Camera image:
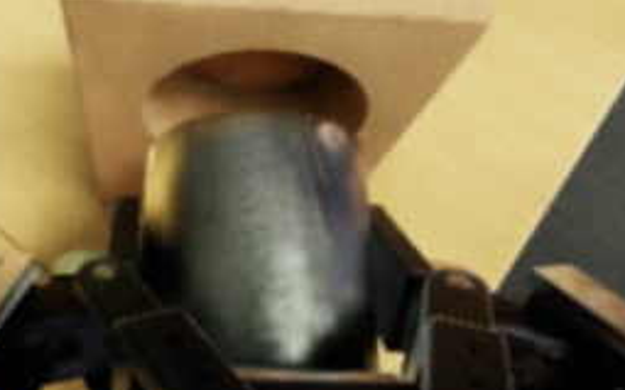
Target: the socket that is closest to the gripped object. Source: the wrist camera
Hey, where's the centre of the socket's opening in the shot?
(252, 119)
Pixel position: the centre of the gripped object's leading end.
(253, 151)
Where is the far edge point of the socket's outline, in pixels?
(251, 168)
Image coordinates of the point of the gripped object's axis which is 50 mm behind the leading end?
(251, 339)
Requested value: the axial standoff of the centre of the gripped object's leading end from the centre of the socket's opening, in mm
8.1 mm
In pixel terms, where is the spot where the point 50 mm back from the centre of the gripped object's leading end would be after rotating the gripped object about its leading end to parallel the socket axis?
(251, 336)
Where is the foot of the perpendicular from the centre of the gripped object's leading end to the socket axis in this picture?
(251, 146)
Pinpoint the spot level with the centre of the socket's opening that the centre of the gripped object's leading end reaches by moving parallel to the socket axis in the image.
(254, 124)
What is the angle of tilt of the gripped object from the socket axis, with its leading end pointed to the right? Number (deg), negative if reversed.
-0.2
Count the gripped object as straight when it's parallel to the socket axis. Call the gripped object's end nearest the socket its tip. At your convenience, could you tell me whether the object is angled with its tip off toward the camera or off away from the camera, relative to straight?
Toward
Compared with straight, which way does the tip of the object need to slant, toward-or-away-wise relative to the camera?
Away from the camera
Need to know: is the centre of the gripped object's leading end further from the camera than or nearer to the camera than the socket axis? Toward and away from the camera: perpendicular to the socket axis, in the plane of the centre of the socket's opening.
Further
